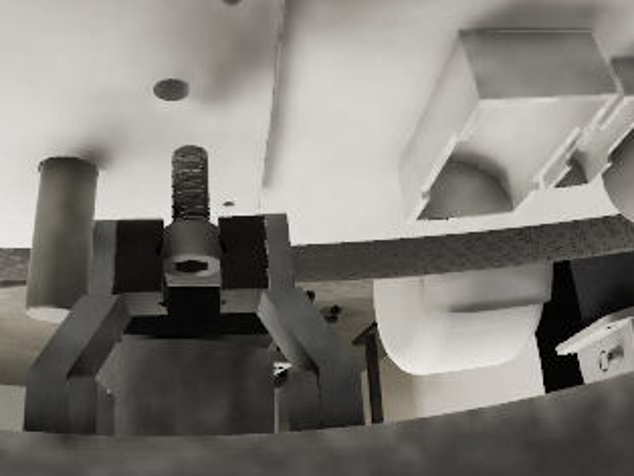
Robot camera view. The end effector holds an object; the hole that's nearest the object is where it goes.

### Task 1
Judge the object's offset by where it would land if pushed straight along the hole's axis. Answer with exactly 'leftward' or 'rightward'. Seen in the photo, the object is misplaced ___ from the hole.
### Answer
rightward

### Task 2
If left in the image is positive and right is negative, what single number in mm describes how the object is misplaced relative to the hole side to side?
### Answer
-4 mm

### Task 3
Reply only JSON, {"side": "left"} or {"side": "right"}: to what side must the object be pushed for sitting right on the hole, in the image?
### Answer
{"side": "left"}

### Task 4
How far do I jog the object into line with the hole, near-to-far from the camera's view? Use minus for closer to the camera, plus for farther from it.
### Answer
-11 mm

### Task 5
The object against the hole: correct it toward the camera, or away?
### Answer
toward the camera

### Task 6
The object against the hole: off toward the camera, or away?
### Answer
away

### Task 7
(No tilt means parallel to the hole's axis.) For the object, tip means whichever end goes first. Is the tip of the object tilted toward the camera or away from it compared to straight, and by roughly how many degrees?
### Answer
Away from the camera, 3.4°

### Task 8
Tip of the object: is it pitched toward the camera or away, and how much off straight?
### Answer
Away, 3.4°

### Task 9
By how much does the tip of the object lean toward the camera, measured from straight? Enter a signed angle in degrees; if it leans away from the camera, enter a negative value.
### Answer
-3.4°
